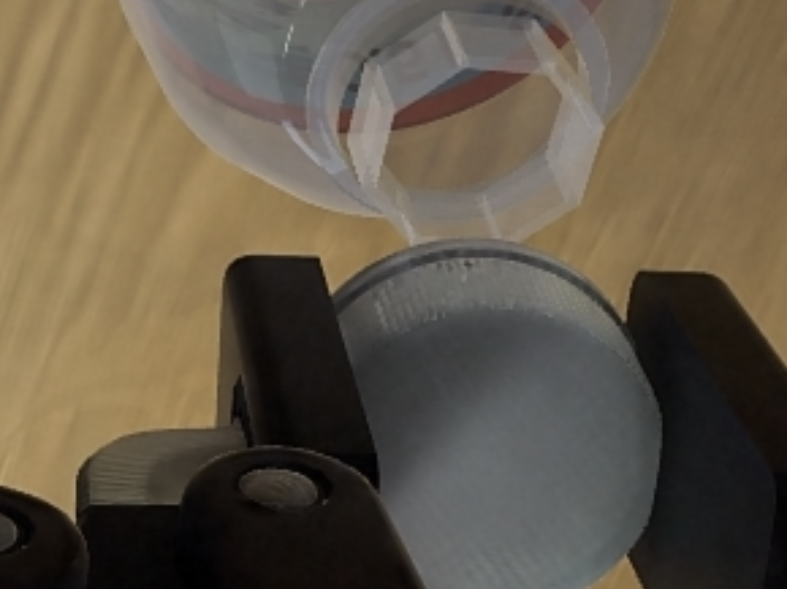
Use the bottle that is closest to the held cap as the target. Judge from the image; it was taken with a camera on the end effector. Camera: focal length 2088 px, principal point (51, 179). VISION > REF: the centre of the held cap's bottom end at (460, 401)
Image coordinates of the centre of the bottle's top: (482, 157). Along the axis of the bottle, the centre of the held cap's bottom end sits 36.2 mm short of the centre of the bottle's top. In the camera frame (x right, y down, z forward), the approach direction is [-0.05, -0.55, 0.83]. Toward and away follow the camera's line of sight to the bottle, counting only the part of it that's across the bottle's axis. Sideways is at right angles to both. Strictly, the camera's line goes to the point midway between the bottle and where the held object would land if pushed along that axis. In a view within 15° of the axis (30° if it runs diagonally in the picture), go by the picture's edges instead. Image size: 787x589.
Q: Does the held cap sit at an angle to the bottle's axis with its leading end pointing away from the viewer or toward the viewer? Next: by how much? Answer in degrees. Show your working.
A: If it were straight, the held cap would be seen about 42° from end-on
It's seen about 27° from end-on
Its rear end leans 42 - 27 = 15° toward the viewer, so its leading end points away from the viewer
=> Away, 15 degrees

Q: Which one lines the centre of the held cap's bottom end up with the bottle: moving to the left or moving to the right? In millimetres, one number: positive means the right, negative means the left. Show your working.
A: Leading end at (460, 401), bottle at (482, 157)
Gap along the axis ≈ 36.2 mm
Pushed straight on, it lands at (379, 161)
Its miss has a component of 97.8 px to the left
Scale that way ≈ 10.55 px/mm
Offset = 97.8 / 10.55 = 9.3 mm
=> 9.3
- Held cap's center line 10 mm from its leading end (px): (481, 457)
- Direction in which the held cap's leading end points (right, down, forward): [0.02, -0.34, 0.94]
